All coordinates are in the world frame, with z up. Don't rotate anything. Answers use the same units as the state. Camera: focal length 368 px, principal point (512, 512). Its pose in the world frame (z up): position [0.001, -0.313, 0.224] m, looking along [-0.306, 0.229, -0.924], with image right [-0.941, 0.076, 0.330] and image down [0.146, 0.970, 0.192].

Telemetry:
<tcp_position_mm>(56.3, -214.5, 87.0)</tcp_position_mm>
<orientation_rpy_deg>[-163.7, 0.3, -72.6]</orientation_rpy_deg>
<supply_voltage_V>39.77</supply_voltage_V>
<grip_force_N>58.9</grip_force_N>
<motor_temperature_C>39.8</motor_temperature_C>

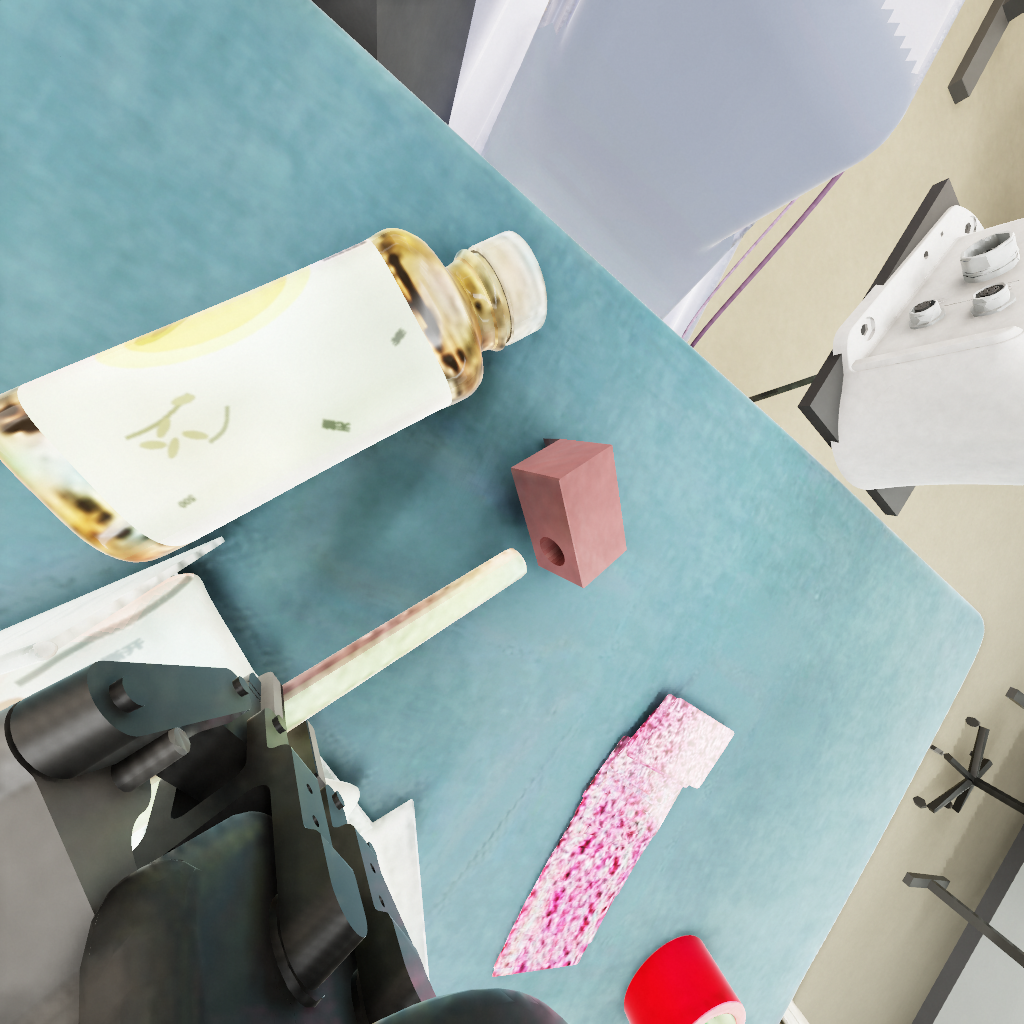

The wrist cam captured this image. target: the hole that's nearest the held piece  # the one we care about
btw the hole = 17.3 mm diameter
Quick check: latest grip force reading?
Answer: 58.9 N
